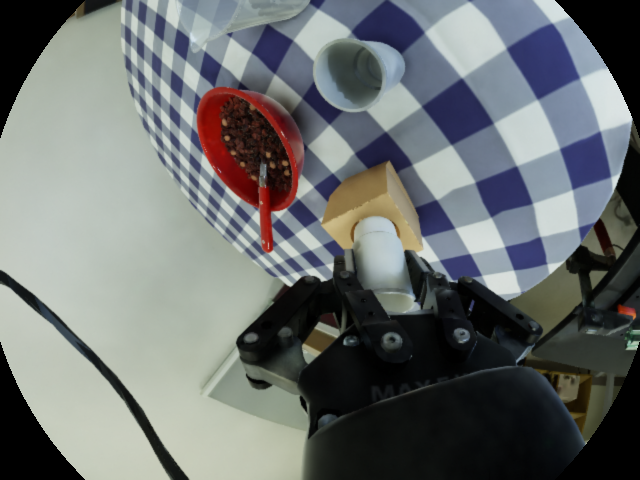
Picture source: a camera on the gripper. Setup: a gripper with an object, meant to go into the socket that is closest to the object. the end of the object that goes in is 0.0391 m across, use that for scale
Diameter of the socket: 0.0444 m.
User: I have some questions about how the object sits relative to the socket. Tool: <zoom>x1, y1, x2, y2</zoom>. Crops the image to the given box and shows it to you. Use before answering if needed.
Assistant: <zoom>300, 150, 490, 340</zoom>
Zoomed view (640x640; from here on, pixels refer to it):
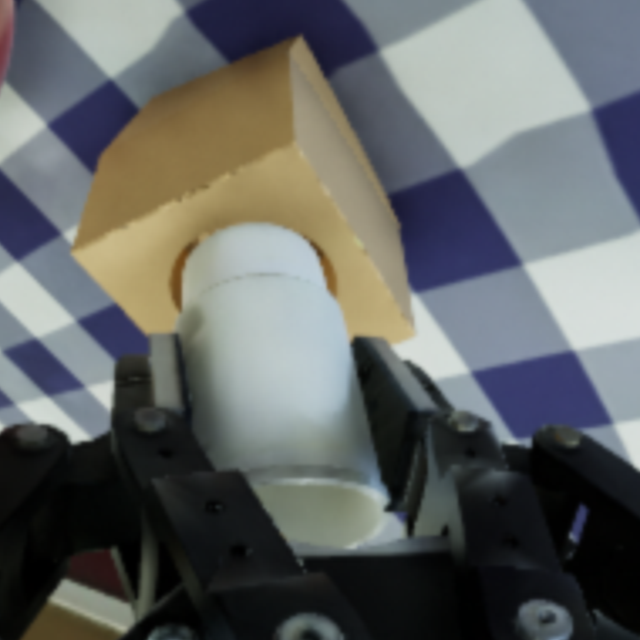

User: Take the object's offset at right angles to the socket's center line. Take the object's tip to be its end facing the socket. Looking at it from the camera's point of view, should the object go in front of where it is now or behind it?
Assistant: behind

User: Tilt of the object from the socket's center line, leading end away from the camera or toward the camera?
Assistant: Toward

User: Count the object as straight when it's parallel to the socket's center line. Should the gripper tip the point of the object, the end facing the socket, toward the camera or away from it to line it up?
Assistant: Away from it

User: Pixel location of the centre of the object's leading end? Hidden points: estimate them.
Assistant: [249, 261]

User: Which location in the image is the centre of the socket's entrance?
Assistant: [253, 289]

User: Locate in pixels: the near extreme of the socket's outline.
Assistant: [256, 222]

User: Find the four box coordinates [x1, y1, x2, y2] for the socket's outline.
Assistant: [170, 222, 337, 348]

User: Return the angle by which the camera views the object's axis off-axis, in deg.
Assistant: 48

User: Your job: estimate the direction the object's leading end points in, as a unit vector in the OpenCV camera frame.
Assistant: [0.06, -0.78, 0.63]

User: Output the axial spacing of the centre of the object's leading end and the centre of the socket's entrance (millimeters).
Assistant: 6.5

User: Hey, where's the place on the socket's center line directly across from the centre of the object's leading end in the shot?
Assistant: [252, 307]

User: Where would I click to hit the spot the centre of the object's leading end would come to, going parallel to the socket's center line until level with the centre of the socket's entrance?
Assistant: [250, 244]
